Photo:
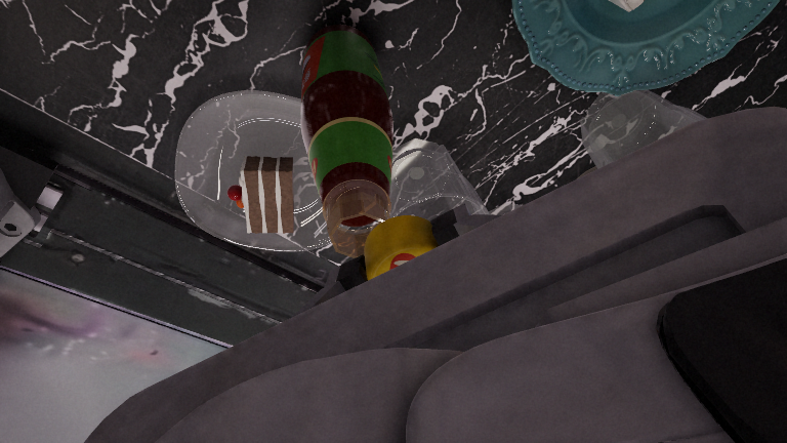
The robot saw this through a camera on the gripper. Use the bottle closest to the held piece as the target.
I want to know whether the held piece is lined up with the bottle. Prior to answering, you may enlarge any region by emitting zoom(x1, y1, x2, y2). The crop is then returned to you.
zoom(270, 130, 510, 370)
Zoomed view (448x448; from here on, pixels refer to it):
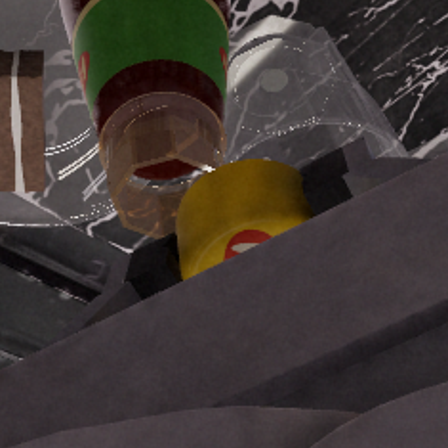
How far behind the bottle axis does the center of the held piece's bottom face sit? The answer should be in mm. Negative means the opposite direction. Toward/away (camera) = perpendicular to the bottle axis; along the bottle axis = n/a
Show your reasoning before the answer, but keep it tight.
Leading end at (249, 218), bottle at (168, 198)
Gap along the axis ≈ 10.9 mm
Pushed straight on, it lands at (242, 184)
Its miss has a component of 2.0 px toward the viewer
Scale that way ≈ 3.37 px/mm
Offset = 2.0 / 3.37 = 0.6 mm
So: -0.6
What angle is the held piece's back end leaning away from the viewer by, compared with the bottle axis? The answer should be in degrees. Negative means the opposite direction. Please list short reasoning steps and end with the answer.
If it were straight, the held piece would be seen about 44° from end-on
It's seen about 40° from end-on
Its back end leans 44 - 40 = 4° toward the viewer, so its leading end points away from the viewer
So: -4
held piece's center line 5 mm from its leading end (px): (252, 233)
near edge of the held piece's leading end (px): (241, 158)
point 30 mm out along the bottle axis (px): (180, 302)
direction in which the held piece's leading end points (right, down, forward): [-0.11, -0.58, 0.81]
